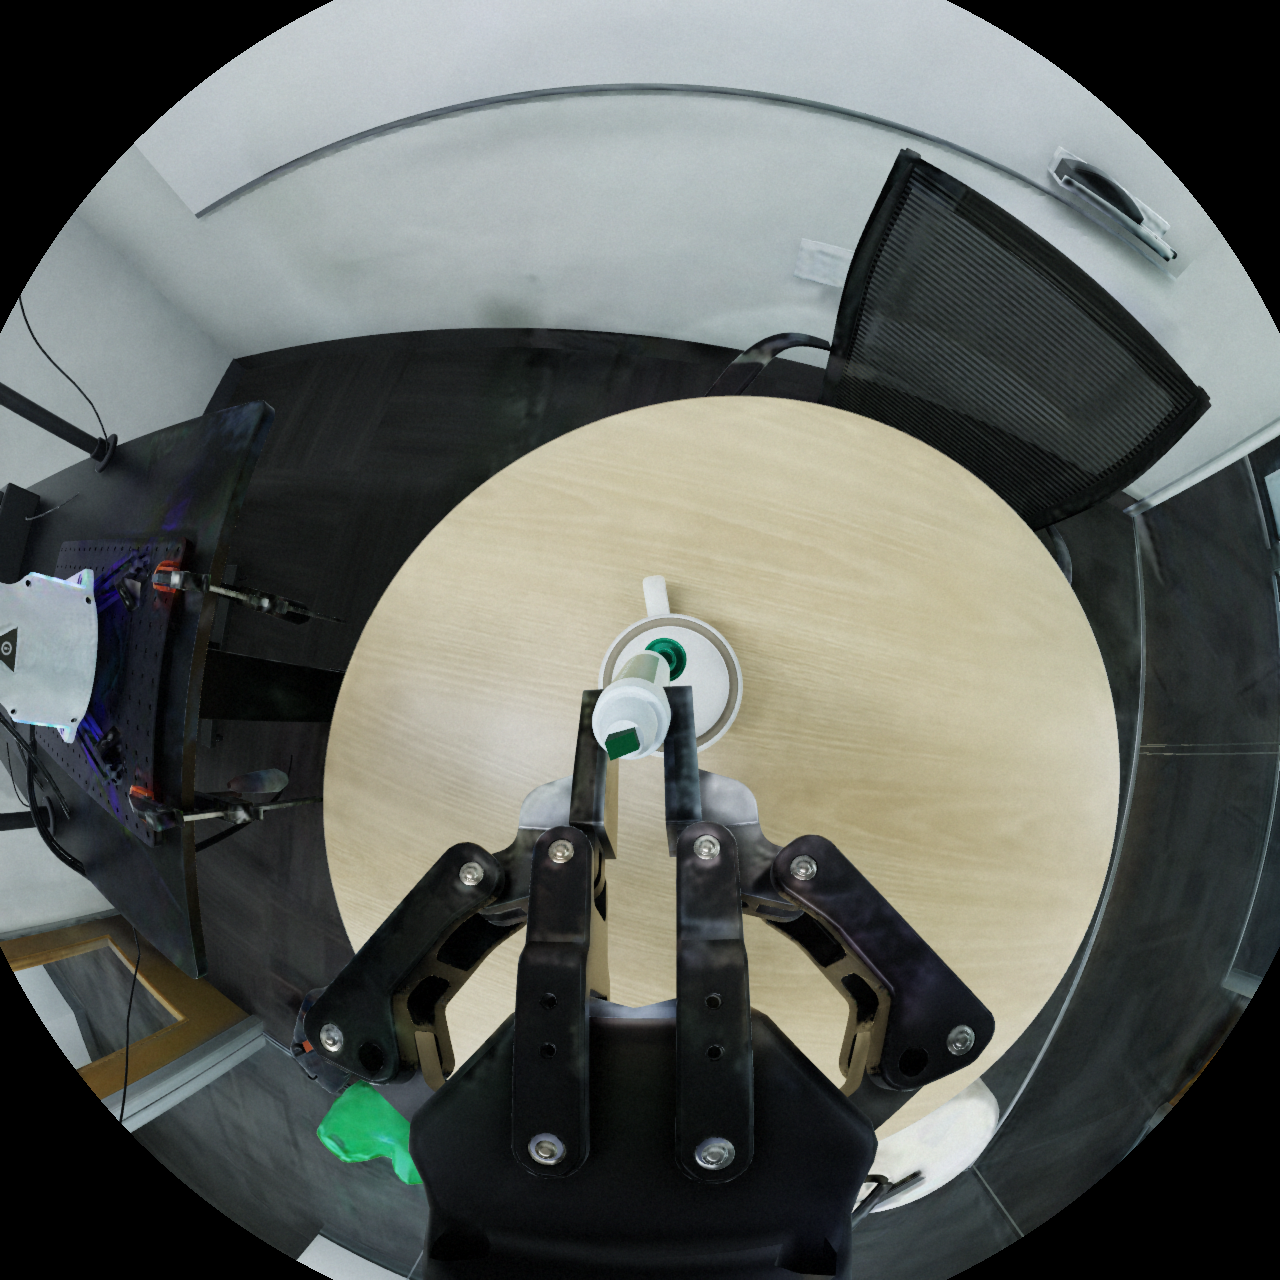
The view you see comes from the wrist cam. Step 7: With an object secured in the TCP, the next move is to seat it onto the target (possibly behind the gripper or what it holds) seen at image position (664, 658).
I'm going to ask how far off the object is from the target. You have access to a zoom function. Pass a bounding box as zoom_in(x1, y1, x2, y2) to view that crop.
zoom_in(600, 650, 700, 750)
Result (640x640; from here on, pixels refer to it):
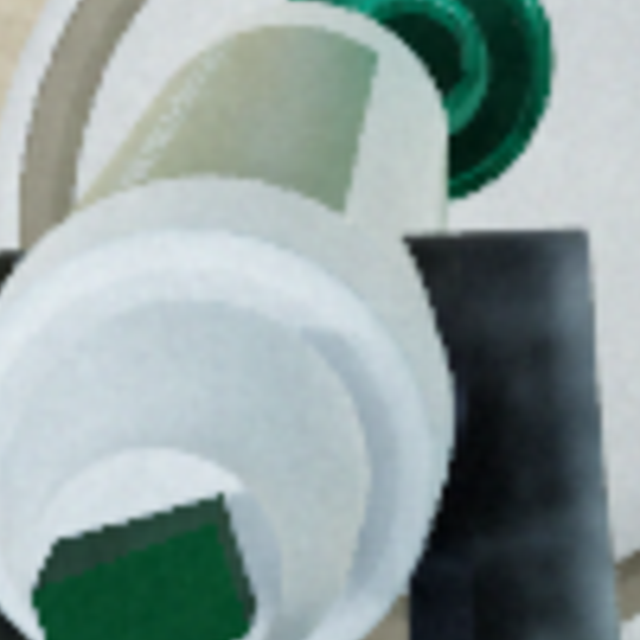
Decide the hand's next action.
Swing the object's tail end 12° toward the top of the picture, pivoting on its lower end. Shift the object 6.8 mm right and 6.3 mm toward the top of the picture. Then slide it straight on.
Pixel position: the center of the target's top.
(410,53)
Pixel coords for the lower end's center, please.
(301,147)
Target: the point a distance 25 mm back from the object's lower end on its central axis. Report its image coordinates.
(283,200)
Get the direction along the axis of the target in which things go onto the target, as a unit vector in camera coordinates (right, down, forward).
[0.06, 0.16, 0.99]
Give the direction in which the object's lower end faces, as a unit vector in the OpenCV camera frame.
[0.05, -0.05, 1.00]
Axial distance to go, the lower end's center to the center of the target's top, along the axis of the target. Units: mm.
Hard to tell from nearly end-on: probably 0 to 18 mm. A side view would help.
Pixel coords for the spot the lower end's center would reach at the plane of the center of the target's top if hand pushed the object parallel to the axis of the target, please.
(304,153)
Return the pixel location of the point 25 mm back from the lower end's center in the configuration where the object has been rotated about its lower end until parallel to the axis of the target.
(278,106)
